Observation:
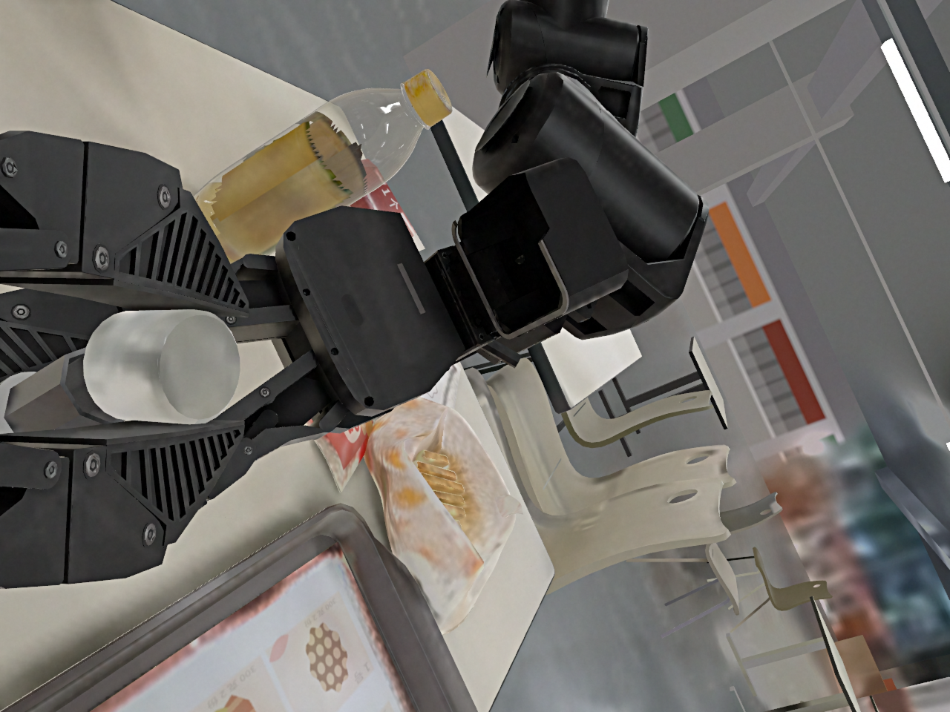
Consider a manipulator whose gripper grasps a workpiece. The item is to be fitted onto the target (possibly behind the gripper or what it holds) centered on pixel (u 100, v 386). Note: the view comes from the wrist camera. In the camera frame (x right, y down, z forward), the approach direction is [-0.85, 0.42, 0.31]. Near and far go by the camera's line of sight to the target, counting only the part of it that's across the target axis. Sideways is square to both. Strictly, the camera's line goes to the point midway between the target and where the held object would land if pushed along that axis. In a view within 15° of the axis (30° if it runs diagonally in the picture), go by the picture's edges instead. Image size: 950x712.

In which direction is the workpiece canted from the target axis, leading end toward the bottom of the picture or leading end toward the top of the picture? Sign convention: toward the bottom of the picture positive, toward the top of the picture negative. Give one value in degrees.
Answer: -21
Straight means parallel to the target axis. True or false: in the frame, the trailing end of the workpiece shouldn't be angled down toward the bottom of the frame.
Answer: True
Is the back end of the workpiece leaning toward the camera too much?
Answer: Yes
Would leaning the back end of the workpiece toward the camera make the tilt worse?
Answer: Yes
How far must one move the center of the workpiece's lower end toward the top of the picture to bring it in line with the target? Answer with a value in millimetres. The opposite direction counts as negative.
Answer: -0.3
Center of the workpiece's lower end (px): (133, 365)
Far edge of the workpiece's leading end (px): (174, 346)
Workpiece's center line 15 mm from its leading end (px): (172, 366)
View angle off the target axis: 47°
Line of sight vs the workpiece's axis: 39°
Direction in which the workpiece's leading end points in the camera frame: [-0.90, -0.01, 0.43]
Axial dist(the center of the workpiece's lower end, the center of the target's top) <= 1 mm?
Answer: No
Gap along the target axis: 13.4 mm
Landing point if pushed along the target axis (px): (100, 385)
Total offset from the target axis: 0.3 mm
